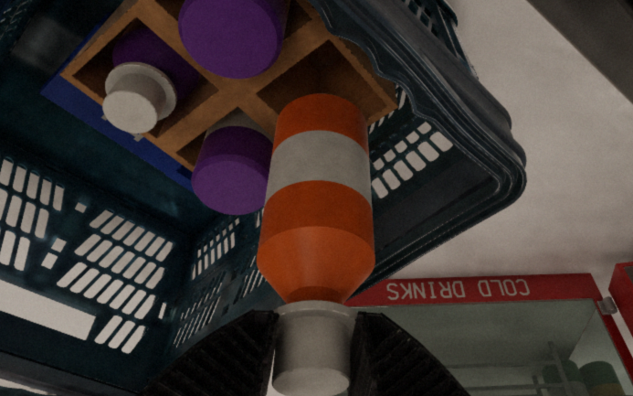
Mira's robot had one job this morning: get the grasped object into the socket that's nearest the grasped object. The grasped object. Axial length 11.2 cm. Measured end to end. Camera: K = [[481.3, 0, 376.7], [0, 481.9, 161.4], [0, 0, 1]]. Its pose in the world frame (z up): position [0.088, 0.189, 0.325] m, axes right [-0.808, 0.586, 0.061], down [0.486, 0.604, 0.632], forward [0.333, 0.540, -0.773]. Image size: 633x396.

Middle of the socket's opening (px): (322, 99)
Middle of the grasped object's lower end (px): (322, 126)
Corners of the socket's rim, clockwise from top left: (255, 93), (329, 38), (388, 106), (317, 152)
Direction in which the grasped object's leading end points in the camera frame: [-0.05, -0.70, 0.71]
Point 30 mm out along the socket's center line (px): (321, 135)
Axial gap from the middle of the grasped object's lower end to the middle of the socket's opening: 27.4 mm
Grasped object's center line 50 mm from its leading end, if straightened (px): (318, 204)
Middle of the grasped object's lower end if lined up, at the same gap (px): (321, 132)
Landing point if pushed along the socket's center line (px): (323, 94)
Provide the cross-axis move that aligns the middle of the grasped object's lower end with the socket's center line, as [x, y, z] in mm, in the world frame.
[2.5, 2.3, 0.0]
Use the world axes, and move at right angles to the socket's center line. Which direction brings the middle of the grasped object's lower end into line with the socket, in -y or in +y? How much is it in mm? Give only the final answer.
+y, 2.3 mm
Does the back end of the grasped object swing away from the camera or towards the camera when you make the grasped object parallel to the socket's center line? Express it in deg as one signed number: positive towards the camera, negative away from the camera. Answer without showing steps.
5
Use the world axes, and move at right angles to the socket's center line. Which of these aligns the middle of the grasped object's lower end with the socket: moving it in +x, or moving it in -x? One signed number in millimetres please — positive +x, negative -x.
2.5
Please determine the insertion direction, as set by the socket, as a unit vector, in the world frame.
[0.00, 0.00, -1.00]
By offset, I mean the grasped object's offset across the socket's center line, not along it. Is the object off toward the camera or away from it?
toward
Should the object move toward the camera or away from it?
away
